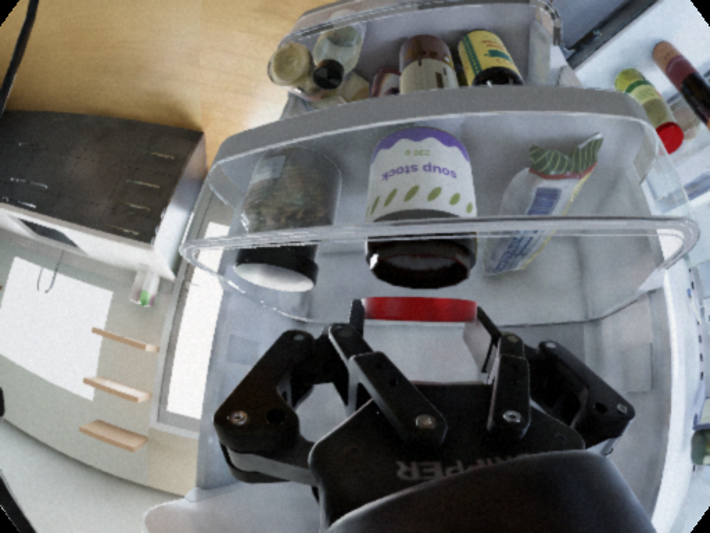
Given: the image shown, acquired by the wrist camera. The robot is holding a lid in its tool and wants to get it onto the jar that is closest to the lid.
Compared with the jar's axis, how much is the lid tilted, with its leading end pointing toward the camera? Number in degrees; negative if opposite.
11

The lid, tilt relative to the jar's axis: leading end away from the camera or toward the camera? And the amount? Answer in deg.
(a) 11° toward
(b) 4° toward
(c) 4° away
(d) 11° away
a

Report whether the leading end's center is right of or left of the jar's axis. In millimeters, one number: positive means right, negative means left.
0.1

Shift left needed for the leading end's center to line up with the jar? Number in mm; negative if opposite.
0.1

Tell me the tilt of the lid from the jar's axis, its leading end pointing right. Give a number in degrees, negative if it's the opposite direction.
-1

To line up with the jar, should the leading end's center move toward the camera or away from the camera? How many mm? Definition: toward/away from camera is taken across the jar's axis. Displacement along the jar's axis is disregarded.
Hard to tell from this view: probably between 5.0 mm toward and 5.0 mm away. A closer look or another angle would help.

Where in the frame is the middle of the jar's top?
[420, 274]

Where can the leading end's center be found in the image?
[419, 301]

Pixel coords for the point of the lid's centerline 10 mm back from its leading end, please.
[418, 319]

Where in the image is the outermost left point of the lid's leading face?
[362, 299]

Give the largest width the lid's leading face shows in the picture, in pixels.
116 px

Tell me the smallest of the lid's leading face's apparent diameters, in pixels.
8 px

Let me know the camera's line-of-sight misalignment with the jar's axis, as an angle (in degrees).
70°

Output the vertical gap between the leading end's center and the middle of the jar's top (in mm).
15.8 mm

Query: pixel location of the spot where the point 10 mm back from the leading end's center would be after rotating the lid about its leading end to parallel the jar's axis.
[418, 319]

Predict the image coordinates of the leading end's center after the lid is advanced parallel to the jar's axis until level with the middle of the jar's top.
[420, 274]
